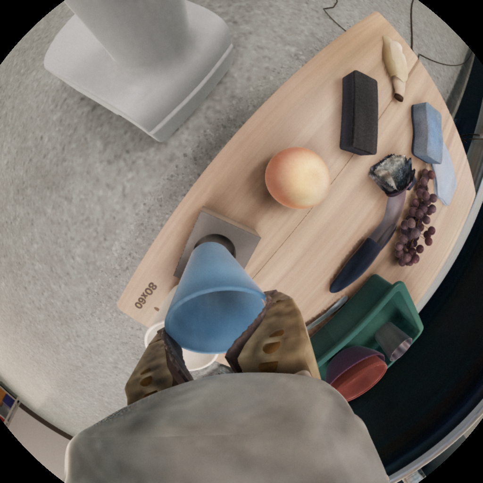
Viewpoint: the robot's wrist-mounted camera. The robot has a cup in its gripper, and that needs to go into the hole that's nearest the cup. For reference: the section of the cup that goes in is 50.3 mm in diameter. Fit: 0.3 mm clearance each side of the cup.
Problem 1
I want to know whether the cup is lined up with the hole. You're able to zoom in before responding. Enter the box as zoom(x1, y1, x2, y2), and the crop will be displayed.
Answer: zoom(150, 200, 320, 370)
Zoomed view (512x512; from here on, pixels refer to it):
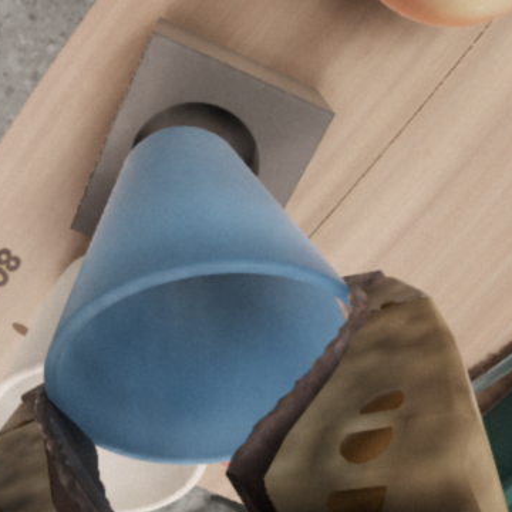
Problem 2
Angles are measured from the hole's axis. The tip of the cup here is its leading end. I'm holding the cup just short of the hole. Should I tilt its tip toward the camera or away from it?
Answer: Away from the camera.
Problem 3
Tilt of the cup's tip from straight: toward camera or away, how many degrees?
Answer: Toward, 13°
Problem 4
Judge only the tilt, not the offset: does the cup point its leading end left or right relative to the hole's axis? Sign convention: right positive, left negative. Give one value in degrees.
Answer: -6
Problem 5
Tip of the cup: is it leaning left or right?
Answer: Left.
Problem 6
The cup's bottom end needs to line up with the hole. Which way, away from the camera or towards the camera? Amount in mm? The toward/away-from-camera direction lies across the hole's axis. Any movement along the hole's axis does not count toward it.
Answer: 4 mm away
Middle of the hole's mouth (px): (194, 165)
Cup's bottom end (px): (180, 174)
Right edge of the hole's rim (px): (259, 166)
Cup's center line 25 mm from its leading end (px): (187, 217)
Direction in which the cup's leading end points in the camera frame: [-0.21, -0.51, 0.84]
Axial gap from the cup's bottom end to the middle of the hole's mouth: 18 mm
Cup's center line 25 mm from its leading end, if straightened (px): (179, 203)
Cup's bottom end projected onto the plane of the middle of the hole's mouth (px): (181, 156)
